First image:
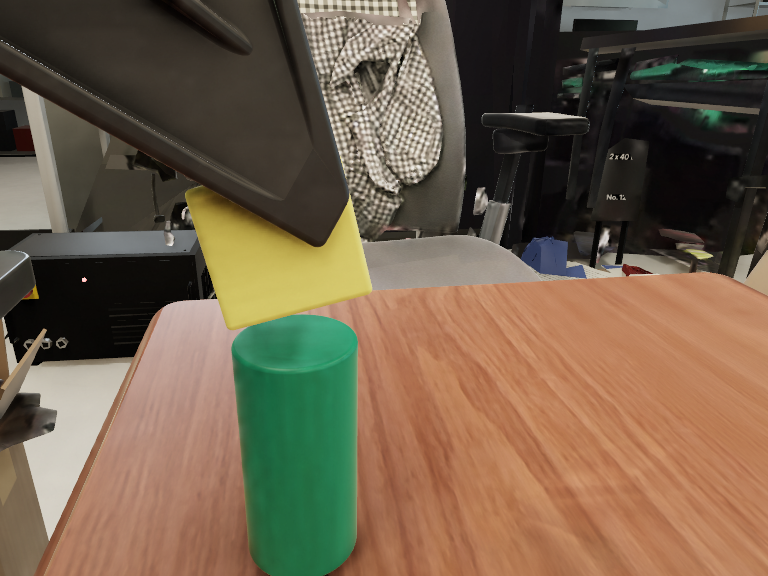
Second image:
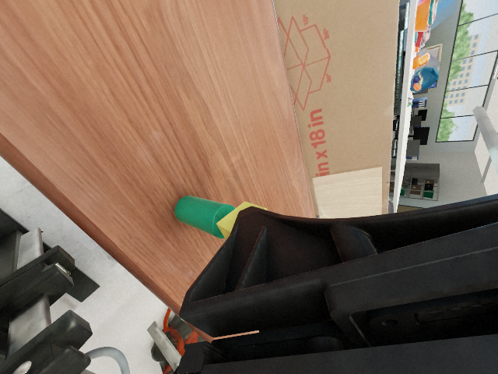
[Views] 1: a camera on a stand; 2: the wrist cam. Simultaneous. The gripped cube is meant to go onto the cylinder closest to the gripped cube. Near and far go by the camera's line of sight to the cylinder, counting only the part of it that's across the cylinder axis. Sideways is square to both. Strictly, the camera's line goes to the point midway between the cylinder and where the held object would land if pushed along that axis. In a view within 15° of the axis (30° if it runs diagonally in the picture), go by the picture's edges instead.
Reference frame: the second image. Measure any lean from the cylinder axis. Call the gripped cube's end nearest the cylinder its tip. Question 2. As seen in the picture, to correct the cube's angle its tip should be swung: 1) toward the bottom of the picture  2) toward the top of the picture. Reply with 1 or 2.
1
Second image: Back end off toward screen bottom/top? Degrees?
Toward screen bottom, 6°
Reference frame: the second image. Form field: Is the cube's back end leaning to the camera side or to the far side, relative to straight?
The back end leans 15° to the camera side.
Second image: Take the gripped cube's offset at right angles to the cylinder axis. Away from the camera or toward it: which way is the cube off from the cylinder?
away
